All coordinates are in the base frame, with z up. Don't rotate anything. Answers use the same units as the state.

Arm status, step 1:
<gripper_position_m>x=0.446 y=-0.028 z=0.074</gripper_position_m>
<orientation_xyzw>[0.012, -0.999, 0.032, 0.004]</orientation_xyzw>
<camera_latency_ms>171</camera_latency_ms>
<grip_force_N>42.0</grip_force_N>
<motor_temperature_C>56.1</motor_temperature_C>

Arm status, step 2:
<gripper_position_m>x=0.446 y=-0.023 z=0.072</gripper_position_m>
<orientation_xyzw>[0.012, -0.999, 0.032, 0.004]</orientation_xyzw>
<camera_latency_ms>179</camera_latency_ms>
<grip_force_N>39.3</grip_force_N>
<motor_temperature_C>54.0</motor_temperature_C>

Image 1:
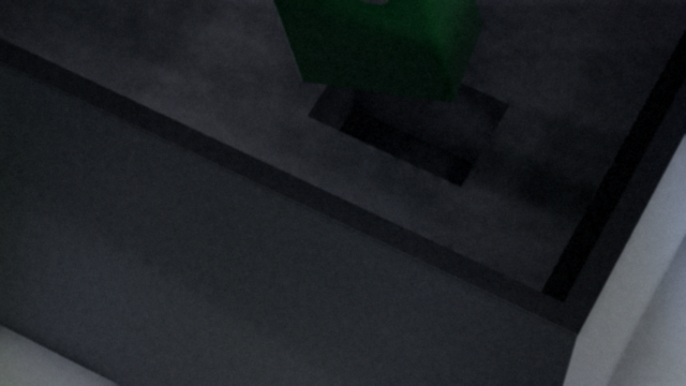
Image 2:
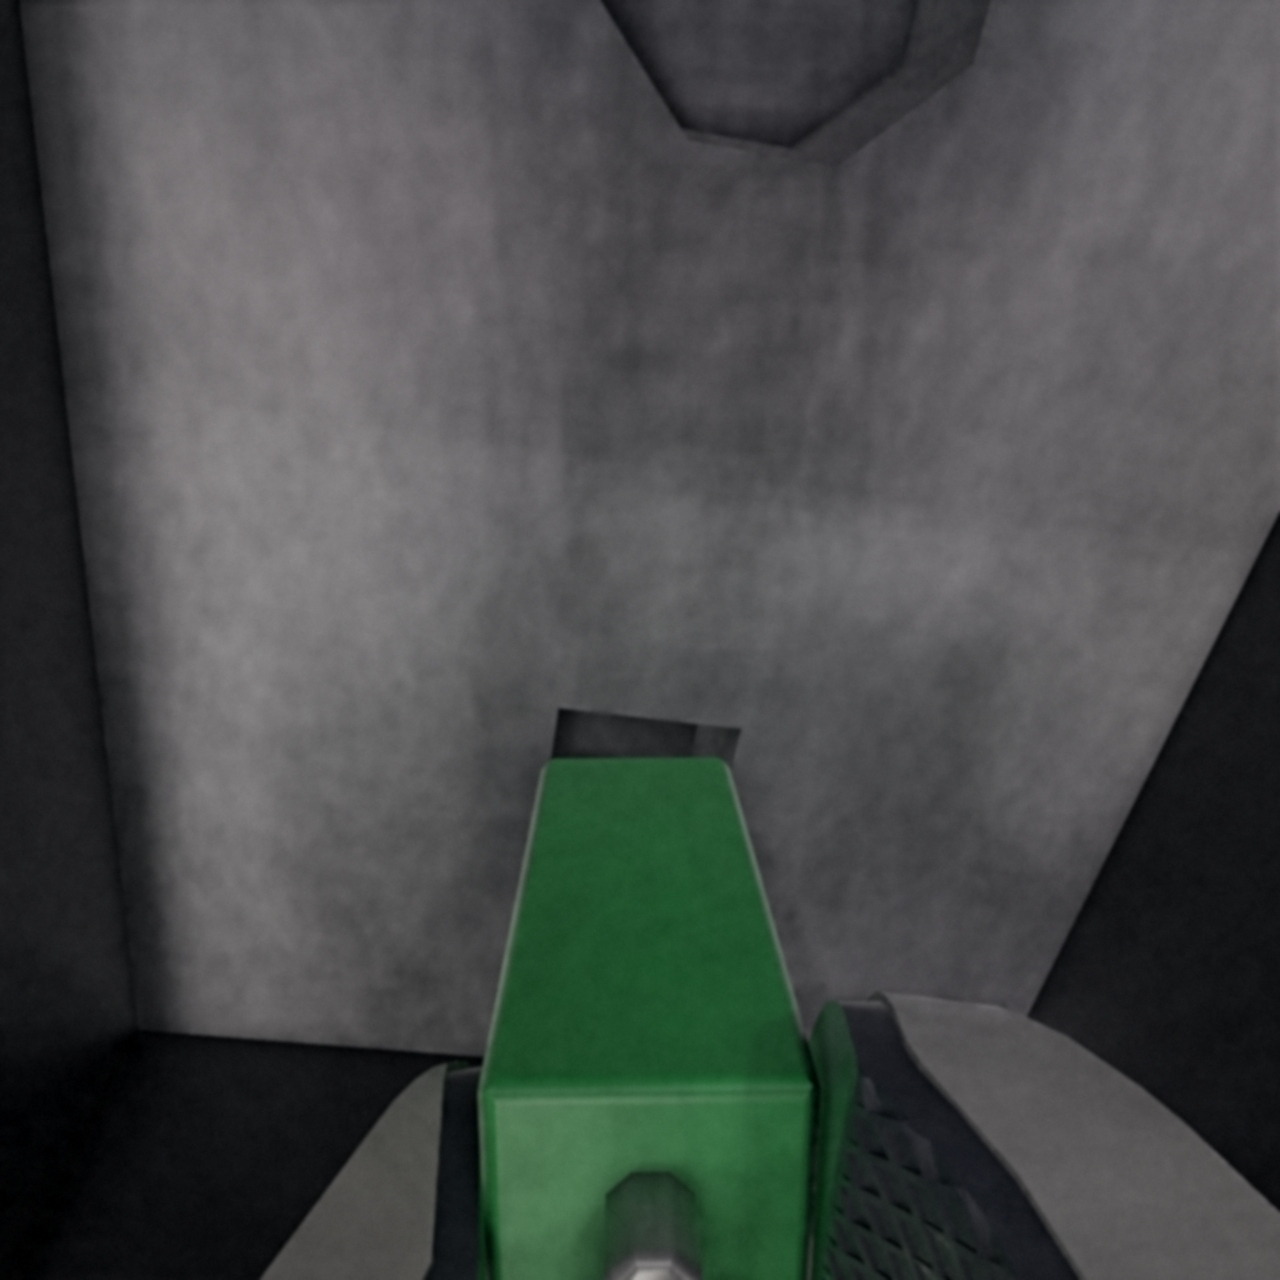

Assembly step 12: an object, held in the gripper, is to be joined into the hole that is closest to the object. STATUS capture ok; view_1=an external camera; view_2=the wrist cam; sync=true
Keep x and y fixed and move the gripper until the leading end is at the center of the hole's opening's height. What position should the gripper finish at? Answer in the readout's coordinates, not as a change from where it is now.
x=0.446 y=-0.023 z=0.057
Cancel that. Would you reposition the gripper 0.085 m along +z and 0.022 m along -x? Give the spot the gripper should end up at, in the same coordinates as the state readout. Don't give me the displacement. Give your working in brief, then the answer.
Now at x=0.446 y=-0.023 z=0.072
Move by x=-0.022 y=0.000 z=0.085
x: 0.446 - 0.022 = 0.424
y: -0.023 + 0.000 = -0.023
z: 0.072 + 0.085 = 0.157
=> x=0.424 y=-0.023 z=0.157
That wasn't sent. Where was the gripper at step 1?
x=0.446 y=-0.028 z=0.074
